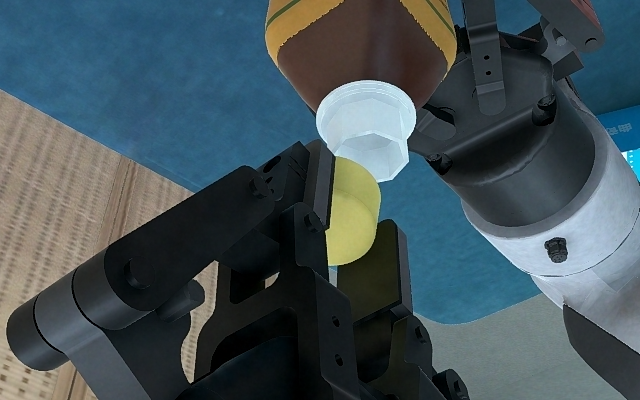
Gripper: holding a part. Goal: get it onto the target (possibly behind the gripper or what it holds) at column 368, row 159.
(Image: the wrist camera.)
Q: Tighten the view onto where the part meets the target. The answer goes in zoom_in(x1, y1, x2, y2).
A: zoom_in(220, 30, 460, 270)
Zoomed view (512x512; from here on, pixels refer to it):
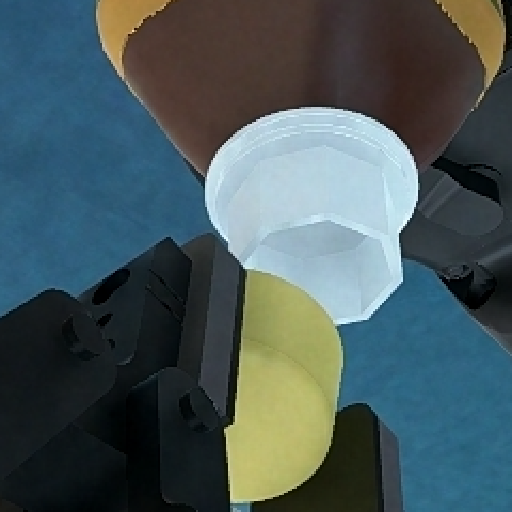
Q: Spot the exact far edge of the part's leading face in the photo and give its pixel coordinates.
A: [241, 429]
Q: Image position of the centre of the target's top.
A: [316, 275]
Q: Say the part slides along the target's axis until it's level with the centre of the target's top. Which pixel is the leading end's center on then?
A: [238, 319]
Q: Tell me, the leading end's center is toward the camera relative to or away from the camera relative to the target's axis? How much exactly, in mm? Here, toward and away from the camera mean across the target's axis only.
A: Away, 9.2 mm
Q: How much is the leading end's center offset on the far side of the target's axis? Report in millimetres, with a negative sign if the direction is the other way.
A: 9.2
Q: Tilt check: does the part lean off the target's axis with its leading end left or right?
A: Right
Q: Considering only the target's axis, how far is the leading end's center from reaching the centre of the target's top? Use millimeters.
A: 6.4 mm
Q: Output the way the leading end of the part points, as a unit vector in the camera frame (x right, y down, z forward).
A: [0.15, -0.62, 0.77]
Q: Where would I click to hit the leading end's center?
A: [239, 352]
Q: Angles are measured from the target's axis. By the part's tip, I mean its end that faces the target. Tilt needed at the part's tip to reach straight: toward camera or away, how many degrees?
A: Toward, 12.2°
